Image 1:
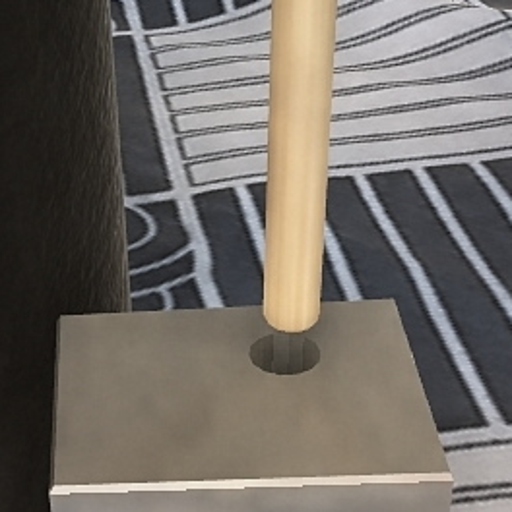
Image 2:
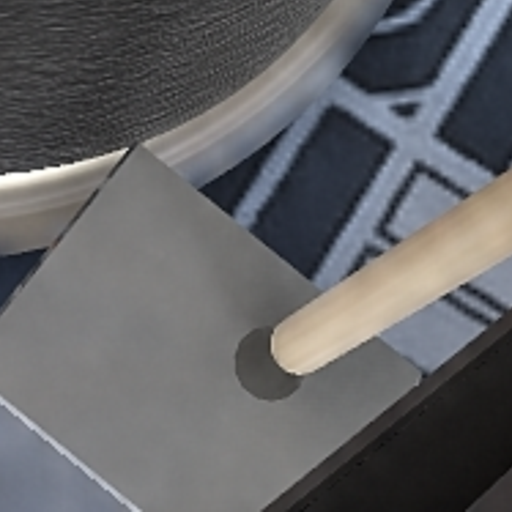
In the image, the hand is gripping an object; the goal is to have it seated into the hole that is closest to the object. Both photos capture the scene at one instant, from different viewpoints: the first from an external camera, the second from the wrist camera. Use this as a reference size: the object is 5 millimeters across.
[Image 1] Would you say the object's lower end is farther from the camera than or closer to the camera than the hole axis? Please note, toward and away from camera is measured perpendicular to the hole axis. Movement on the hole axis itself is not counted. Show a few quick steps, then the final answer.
Image 1: leading end at (290, 319), hole at (284, 353)
Image 2: leading end at (297, 346), hole at (270, 363)
Let g be the gap along the axis, d the offset away from image 1's camera, and s the offset to the right in image 1
s ≈ 0.5 mm
In image 1 it looks 3.1 mm out along the axis: 0.8 g + 0.6 d = 3.1
In image 2 it looks 2.6 mm out along the axis: 0.29 g + 0.95 d + 0.14 s = 2.6
Solving: g = 2.4 mm, d = 1.9 mm
So: farther

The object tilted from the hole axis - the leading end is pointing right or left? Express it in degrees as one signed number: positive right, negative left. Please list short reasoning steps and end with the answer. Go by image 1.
Leading end at (290, 319)
20 mm back along its center line: (299, 123)
If it were straight, that would be at (294, 120)
The difference has a component of 4.7 px right
At about 12.62 px/mm, that's 4.7 / 12.62 = 0.4 mm
Its back end leans asin(0.4 / 20) = 1° that way, so its leading end points left
So: -1

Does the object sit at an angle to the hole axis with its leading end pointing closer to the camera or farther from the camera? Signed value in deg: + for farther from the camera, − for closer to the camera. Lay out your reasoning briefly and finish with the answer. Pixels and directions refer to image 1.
Leading end at (290, 319)
20 mm back along its center line: (299, 123)
If it were straight, that would be at (294, 120)
The difference has a component of 3.1 px closer to the camera
At about 5.59 px/mm, that's 3.1 / 5.59 = 0.6 mm
Its back end leans asin(0.6 / 20) = 2° that way, so its leading end points farther from the camera
So: 2

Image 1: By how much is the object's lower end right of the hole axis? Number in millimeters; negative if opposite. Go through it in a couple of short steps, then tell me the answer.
Leading end at (290, 319), hole at (284, 353)
Gap along the axis ≈ 2.4 mm
Pushed straight in, it lands at (290, 340)
Its miss has a component of 5.8 px right
Scale that way ≈ 11.35 px/mm
Offset = 5.8 / 11.35 = 0.5 mm
So: 0.5
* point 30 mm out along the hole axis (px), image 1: (289, 44)
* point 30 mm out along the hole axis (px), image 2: (361, 294)
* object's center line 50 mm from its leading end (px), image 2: (463, 242)
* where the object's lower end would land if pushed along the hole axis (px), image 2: (290, 351)

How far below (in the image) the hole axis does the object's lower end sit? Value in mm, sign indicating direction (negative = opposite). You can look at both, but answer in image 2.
-1.1

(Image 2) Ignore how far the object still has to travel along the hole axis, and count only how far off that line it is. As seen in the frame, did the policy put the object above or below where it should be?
Above

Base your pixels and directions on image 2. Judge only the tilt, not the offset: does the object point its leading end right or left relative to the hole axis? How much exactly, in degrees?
0°
